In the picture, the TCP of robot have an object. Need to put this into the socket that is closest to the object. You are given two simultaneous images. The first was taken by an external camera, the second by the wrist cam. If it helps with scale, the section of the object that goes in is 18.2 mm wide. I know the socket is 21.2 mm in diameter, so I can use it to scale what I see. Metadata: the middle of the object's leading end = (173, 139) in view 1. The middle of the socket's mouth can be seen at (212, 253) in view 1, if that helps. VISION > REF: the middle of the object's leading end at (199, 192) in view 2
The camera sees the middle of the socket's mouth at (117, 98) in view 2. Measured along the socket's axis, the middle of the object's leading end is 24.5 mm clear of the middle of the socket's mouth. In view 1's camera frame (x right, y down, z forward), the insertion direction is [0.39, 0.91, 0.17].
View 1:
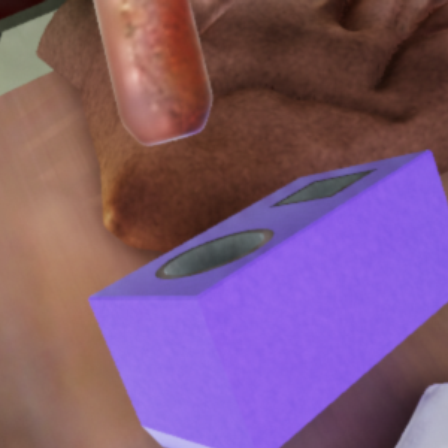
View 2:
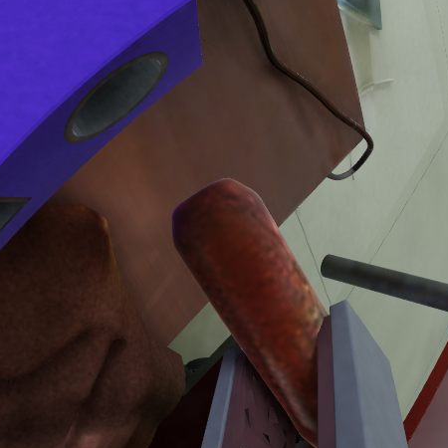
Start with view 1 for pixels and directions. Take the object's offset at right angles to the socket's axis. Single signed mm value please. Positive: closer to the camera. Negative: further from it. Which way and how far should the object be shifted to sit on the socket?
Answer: -1

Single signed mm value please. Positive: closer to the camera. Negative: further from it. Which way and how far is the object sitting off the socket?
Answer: 1

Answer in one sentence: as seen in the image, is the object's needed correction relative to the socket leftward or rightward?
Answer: Its needed correction is leftward.

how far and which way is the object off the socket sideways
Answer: 1 mm right

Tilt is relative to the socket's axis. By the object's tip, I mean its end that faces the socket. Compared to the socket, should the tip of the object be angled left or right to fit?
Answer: Right.

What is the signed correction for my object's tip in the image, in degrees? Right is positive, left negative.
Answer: 7.7°

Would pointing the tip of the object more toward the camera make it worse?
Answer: Yes

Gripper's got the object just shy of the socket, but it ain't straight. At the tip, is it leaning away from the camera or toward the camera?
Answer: Toward
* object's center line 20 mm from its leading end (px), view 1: (149, 37)
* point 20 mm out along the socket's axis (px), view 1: (178, 162)
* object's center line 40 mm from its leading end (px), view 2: (306, 369)
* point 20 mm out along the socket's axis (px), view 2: (182, 175)
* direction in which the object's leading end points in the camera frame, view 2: [-0.50, -0.85, -0.16]
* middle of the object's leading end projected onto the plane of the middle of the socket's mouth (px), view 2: (117, 95)
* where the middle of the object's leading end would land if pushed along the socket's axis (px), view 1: (216, 253)
